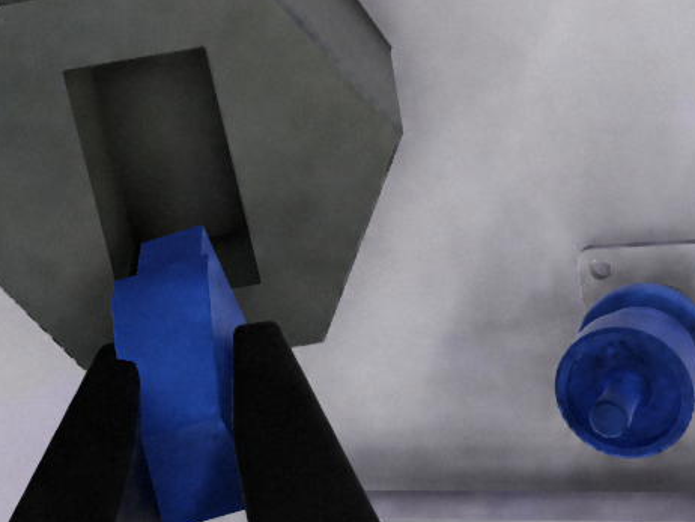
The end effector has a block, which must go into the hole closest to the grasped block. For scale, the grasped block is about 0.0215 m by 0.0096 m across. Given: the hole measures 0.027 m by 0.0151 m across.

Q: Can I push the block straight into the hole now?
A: No. Tilt the block's tail end 5.5° nearer to the camera, pivoting on its leading end. Roll it 8.8° clockwise, as seen from its tail end. Shift the block 6.5 mm to the left and 9.5 mm nearer to the camera. Then slide it straight in.
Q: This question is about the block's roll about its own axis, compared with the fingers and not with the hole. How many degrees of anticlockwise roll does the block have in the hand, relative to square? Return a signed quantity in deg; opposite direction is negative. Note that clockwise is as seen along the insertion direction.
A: 9.6
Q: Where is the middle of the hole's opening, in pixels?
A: (163, 179)
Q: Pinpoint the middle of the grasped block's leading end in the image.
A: (206, 309)
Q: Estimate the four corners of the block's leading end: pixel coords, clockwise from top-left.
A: (140, 243), (202, 222), (269, 374), (209, 392)
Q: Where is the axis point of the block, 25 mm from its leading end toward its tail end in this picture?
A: (195, 463)
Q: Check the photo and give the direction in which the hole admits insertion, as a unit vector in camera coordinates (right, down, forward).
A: [0.05, -0.30, 0.95]
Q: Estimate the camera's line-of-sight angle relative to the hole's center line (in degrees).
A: 22.3°
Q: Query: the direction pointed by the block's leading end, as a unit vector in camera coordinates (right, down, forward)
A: [0.04, -0.40, 0.92]
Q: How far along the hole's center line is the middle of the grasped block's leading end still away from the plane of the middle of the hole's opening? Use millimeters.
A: 8.8 mm
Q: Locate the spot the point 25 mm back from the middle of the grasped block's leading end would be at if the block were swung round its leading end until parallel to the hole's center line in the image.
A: (190, 439)
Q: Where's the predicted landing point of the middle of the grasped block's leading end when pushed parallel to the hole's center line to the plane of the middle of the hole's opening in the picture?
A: (210, 272)
